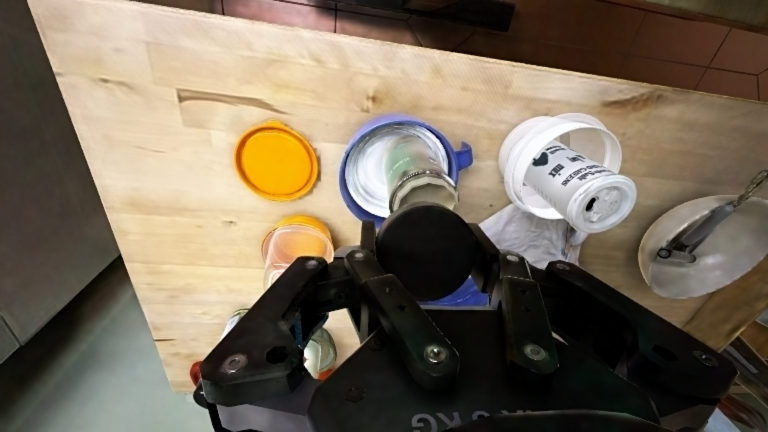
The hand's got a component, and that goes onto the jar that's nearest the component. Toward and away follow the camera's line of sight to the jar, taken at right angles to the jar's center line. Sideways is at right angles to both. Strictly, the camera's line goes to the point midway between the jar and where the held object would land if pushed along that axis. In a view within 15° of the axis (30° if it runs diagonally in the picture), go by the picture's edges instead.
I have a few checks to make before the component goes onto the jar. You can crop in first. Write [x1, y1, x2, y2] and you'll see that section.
[260, 140, 490, 370]
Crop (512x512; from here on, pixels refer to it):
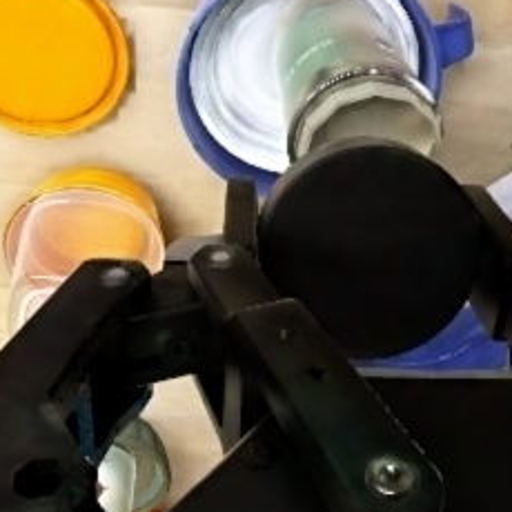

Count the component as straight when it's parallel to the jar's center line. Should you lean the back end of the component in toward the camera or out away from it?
away

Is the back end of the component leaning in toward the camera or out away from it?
toward

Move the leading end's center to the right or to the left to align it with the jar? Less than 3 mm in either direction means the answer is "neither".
Right

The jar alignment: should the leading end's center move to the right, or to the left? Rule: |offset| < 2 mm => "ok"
Right

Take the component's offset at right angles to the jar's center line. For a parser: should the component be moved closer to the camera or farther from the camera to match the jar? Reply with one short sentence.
It should be moved farther from the camera.

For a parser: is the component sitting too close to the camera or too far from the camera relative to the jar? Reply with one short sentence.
It is too close to the camera.

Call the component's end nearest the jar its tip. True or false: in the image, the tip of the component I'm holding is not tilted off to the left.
False

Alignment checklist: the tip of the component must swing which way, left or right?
right

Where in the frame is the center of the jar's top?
[372, 158]

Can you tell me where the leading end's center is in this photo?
[360, 240]

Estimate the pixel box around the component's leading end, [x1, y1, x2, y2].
[255, 135, 464, 338]

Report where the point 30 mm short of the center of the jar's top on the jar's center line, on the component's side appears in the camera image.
[395, 214]

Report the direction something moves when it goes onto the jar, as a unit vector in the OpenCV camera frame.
[-0.08, -0.51, 0.86]

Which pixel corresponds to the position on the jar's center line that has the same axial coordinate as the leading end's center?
[411, 252]

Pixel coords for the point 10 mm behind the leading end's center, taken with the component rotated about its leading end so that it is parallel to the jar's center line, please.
[369, 266]

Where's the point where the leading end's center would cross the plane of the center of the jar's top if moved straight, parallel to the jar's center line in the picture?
[331, 146]
